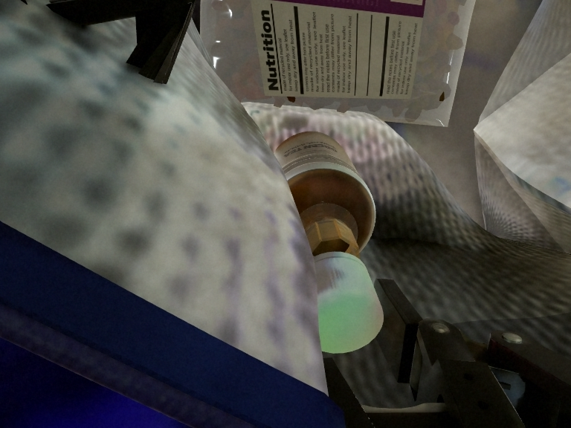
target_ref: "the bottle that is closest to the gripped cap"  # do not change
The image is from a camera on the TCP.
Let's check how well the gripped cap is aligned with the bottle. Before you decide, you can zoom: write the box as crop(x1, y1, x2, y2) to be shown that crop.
crop(240, 170, 420, 350)
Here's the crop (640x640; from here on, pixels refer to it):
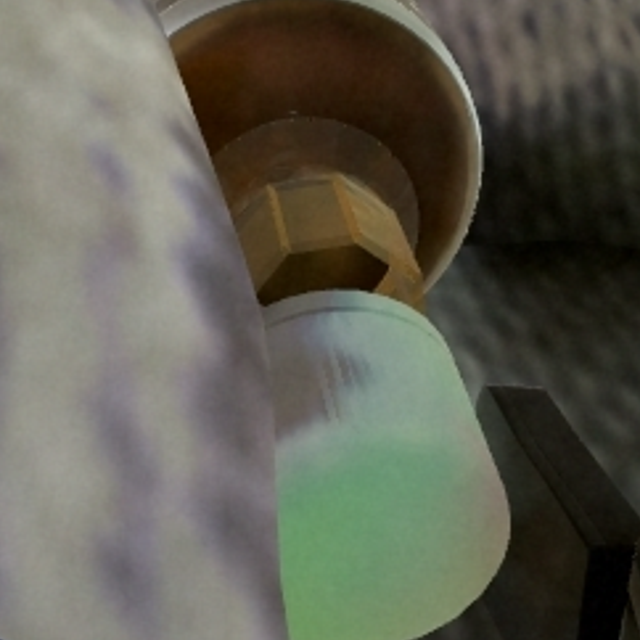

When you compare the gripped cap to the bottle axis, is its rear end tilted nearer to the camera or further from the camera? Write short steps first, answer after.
If it were straight, the gripped cap would be seen about 30° from end-on
It's seen about 42° from end-on
Its rear end leans 42 - 30 = 12° further from the camera, so its leading end points nearer to the camera
Answer: further

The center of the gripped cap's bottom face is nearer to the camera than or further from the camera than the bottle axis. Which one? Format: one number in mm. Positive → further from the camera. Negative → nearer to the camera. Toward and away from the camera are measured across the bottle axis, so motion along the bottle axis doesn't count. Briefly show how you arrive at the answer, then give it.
Leading end at (322, 397), bottle at (332, 323)
Gap along the axis ≈ 23.2 mm
Pushed straight on, it lands at (301, 307)
Its miss has a component of 23.0 px nearer to the camera
Scale that way ≈ 7.04 px/mm
Offset = 23.0 / 7.04 = 3.3 mm
Answer: -3.3

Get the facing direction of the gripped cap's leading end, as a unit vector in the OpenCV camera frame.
[-0.04, -0.53, 0.85]

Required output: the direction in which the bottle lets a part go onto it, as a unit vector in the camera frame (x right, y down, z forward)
[-0.02, -0.34, 0.94]

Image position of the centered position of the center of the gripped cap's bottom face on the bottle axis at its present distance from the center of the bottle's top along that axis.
(356, 415)

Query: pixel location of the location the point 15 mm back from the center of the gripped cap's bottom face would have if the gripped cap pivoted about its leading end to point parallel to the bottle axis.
(339, 468)
